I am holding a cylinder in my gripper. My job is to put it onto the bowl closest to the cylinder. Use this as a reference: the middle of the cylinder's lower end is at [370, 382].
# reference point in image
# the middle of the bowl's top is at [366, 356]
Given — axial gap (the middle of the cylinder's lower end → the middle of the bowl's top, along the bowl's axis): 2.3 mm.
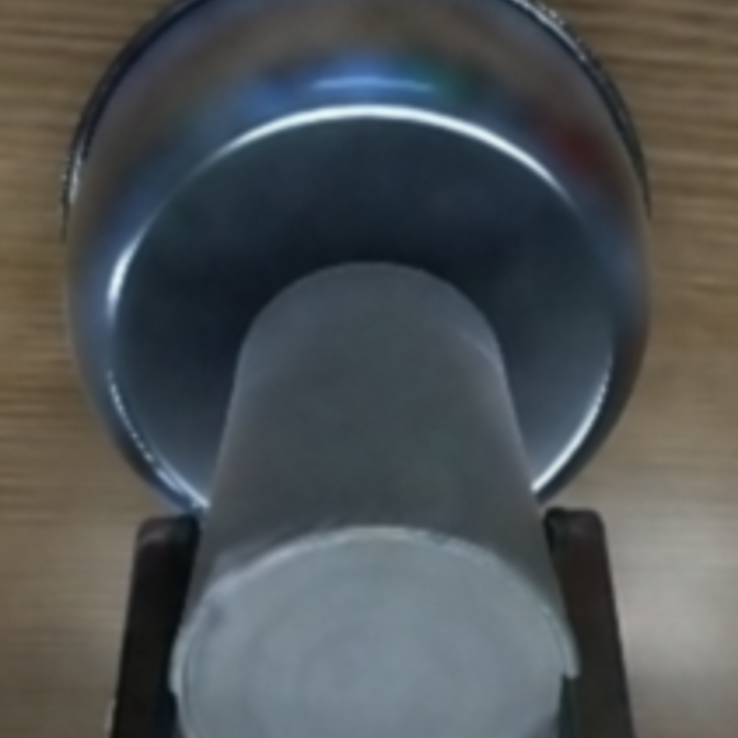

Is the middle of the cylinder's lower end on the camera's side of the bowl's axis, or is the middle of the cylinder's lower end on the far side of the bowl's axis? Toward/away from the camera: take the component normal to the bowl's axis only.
far side
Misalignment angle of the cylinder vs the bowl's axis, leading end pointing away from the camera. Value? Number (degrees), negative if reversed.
0
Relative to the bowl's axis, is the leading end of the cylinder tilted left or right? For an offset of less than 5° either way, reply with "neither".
neither
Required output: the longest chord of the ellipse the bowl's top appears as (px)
525 px
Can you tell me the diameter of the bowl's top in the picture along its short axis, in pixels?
462 px
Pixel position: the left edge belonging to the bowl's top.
[102, 374]
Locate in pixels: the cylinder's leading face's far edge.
[377, 492]
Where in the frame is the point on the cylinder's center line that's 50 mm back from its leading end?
[374, 602]
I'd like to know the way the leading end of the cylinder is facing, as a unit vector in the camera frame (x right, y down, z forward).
[-0.03, -0.39, 0.92]
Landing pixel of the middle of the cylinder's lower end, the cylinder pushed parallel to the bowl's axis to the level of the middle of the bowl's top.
[370, 375]
